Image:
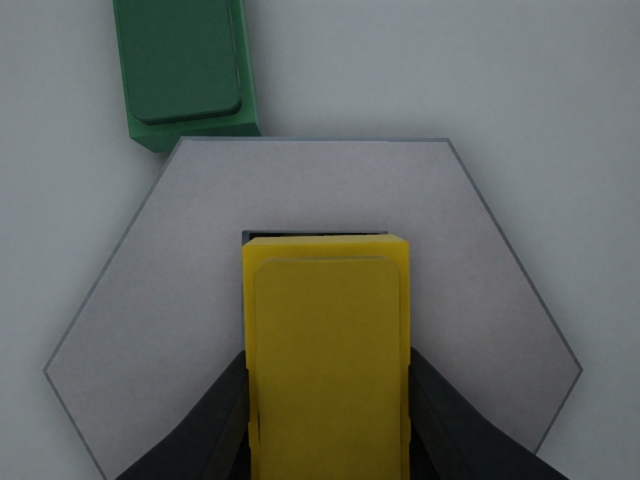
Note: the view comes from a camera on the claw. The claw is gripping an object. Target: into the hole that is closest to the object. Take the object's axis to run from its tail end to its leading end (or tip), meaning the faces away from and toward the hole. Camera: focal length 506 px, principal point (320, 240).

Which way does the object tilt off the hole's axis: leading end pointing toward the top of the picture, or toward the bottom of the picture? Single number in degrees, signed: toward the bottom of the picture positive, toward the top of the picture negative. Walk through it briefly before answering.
Leading end at (326, 373)
20 mm back along its center line: (329, 409)
If it were straight, that would be at (329, 397)
The difference has a component of 11.5 px toward the bottom of the picture
At about 5.26 px/mm, that's 11.5 / 5.26 = 2.2 mm
Its tail end leans asin(2.2 / 20) = 6° that way, so its leading end points toward the top of the picture
Answer: -6
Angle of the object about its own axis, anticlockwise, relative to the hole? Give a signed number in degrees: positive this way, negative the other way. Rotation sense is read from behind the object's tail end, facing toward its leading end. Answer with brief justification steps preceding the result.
Across its leading end, its midline runs from (258, 374) to (395, 371)
Matched to the hole, that would run from (258, 373) to (395, 373)
So it's rolled about 1° anticlockwise
Answer: +1
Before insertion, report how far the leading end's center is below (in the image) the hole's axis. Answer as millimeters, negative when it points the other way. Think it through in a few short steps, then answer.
Leading end at (326, 373), hole at (314, 370)
Gap along the axis ≈ 4.4 mm
Pushed straight in, it lands at (326, 368)
Its miss has a component of 2.1 px toward the top of the picture
Scale that way ≈ 4.2 px/mm
Offset = 2.1 / 4.2 = 0.5 mm
Answer: -0.5
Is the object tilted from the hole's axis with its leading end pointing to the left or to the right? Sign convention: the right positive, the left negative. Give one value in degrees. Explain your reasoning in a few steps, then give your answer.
Leading end at (326, 373)
20 mm back along its center line: (329, 409)
If it were straight, that would be at (329, 397)
The difference has a component of 0.5 px to the left
At about 5.22 px/mm, that's 0.5 / 5.22 = 0.1 mm
Its tail end leans asin(0.1 / 20) = 0° that way
Answer: 0
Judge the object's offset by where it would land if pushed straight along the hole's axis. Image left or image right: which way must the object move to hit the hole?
Image left
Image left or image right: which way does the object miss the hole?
Image right
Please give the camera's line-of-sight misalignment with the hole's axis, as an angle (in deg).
13°
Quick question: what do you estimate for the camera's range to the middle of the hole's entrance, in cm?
12.5 cm
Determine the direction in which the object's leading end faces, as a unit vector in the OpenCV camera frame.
[-0.01, -0.09, 1.00]
